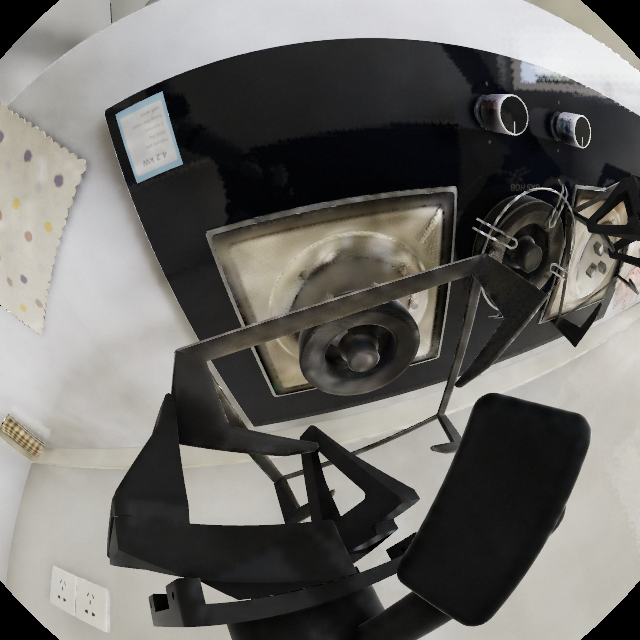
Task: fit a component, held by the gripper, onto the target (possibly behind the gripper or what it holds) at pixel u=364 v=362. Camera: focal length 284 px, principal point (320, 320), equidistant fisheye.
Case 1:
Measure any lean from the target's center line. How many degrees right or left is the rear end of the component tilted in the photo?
9° right.
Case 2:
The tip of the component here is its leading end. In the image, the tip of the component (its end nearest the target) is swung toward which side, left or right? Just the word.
left
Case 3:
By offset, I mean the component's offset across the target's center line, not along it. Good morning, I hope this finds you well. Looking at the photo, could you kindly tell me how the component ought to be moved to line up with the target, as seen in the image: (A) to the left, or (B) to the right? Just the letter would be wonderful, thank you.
B
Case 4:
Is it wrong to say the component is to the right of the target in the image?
Yes
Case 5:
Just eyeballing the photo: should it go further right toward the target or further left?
It should go further right.
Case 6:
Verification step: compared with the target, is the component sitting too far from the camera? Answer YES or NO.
NO
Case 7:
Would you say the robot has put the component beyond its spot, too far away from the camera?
No
